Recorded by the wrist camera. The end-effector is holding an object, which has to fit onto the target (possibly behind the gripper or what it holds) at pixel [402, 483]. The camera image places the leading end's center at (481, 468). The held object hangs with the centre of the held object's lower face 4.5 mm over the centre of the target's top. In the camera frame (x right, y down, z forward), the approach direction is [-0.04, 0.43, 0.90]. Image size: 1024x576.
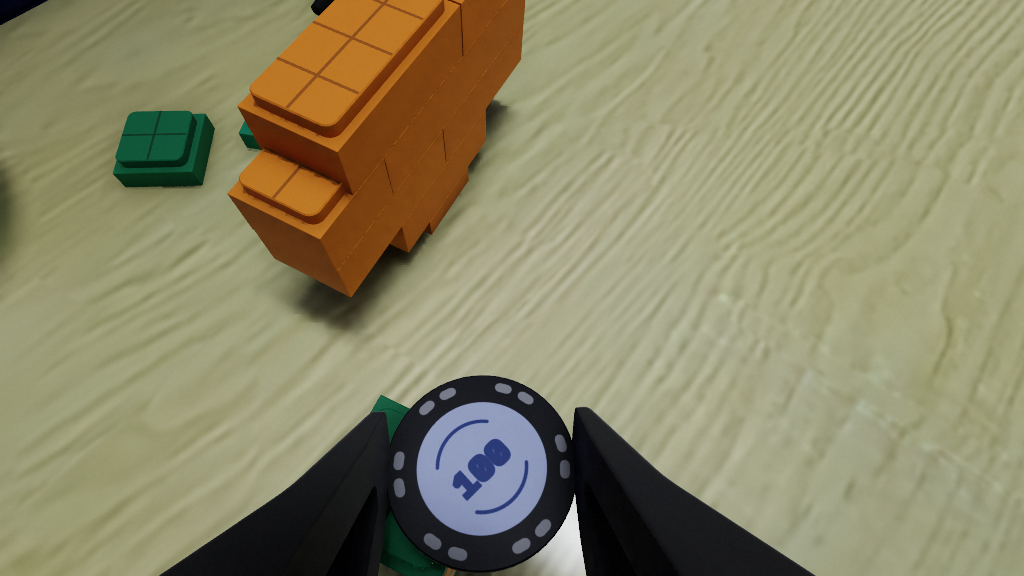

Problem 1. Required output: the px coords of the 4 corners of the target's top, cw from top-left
(380, 402), (484, 453), (427, 575), (315, 515)

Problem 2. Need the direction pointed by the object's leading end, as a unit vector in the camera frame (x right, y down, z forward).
[-0.04, 0.50, 0.86]

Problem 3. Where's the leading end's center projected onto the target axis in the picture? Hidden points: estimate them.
(399, 480)

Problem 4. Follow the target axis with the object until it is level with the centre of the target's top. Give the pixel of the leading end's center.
(482, 471)

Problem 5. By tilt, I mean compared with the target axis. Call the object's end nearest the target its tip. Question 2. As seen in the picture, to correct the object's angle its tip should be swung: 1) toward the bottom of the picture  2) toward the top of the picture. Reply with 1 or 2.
2

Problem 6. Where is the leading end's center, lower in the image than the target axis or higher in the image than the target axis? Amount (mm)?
Higher, 3 mm

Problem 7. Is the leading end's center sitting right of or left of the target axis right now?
Right
